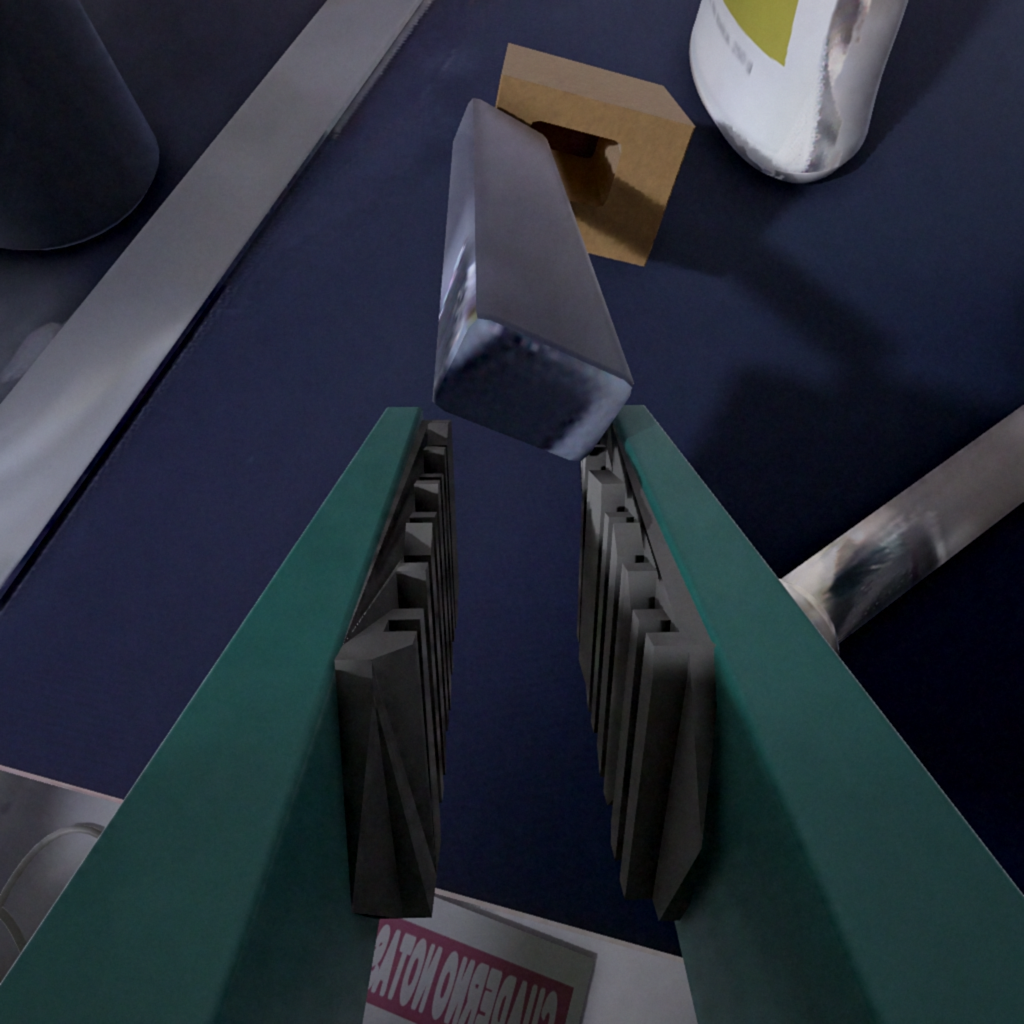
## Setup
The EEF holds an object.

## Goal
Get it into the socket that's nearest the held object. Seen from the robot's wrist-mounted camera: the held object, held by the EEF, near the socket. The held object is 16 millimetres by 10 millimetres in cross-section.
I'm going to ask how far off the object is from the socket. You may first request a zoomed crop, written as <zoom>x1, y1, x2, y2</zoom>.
<zoom>330, 0, 720, 390</zoom>
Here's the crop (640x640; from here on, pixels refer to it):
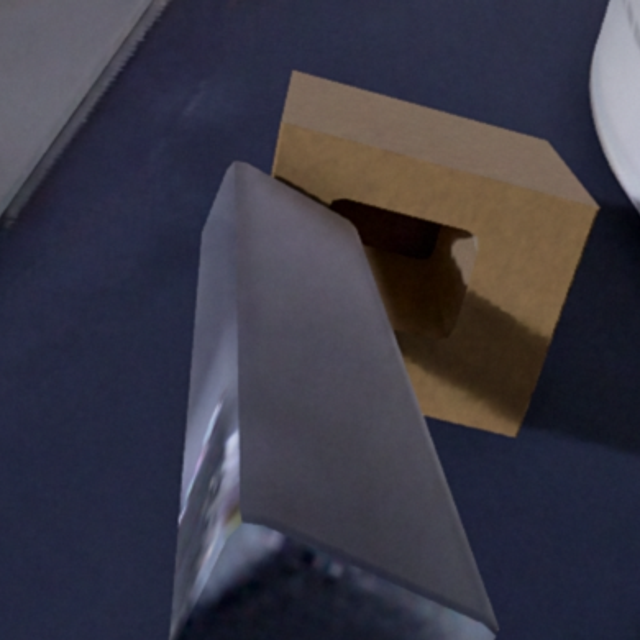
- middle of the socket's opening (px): [392, 271]
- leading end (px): [278, 234]
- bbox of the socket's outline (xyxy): [305, 193, 483, 343]
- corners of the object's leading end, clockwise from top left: [232, 153], [360, 225], [320, 309], [196, 244]
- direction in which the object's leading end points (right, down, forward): [-0.05, -0.65, 0.76]
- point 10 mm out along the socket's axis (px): [395, 295]
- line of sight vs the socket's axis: 14 degrees

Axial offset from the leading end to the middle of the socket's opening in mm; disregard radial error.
Unclear from nearly end-on: roughly 1 to 17 mm. A look from the side would settle it.
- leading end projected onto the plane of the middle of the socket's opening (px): [279, 226]

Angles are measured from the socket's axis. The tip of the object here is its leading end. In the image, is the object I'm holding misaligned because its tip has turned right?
No

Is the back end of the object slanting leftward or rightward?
It slants rightward.

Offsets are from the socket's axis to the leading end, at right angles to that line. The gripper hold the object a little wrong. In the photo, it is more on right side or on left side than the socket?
Left side

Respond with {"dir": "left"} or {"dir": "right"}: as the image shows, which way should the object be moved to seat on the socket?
{"dir": "right"}

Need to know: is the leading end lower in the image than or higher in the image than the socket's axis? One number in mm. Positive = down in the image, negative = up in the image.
-4.7

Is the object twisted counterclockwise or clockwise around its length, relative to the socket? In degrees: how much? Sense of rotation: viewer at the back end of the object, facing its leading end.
clockwise, 14 degrees
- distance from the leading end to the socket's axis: 14.3 mm
